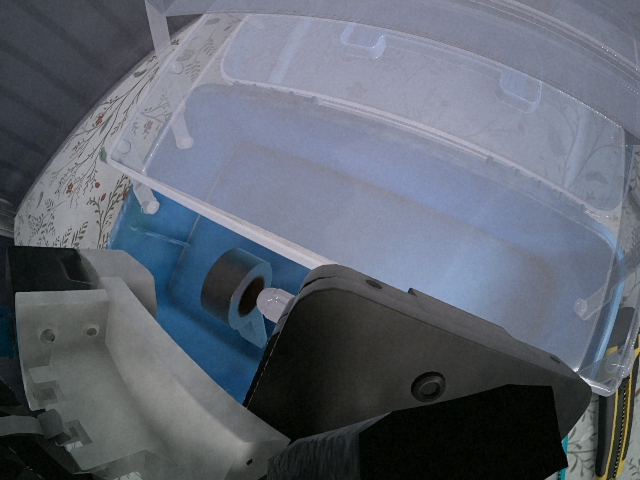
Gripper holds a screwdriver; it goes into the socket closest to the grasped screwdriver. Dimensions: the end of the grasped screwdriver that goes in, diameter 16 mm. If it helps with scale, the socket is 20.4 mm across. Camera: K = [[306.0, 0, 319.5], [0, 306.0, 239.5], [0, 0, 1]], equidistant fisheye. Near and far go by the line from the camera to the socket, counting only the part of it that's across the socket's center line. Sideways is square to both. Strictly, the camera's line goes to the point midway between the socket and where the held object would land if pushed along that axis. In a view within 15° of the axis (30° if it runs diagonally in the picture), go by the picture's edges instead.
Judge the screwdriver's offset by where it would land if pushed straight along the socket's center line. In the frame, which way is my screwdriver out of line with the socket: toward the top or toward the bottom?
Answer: top
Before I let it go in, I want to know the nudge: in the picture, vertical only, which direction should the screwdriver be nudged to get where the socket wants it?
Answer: Down
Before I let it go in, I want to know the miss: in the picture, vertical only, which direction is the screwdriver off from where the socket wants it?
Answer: Up
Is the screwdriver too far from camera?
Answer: Yes
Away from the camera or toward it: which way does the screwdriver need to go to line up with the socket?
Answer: toward
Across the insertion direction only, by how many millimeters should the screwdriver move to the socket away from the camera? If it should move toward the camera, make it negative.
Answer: -3.5 mm
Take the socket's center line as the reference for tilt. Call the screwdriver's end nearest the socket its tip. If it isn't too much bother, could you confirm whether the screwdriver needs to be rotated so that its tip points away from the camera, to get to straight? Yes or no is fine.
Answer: Yes
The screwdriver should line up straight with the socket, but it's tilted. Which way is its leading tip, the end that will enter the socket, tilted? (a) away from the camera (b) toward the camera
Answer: b
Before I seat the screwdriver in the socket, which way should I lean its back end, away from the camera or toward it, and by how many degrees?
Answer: Toward the camera, by 10 degrees.
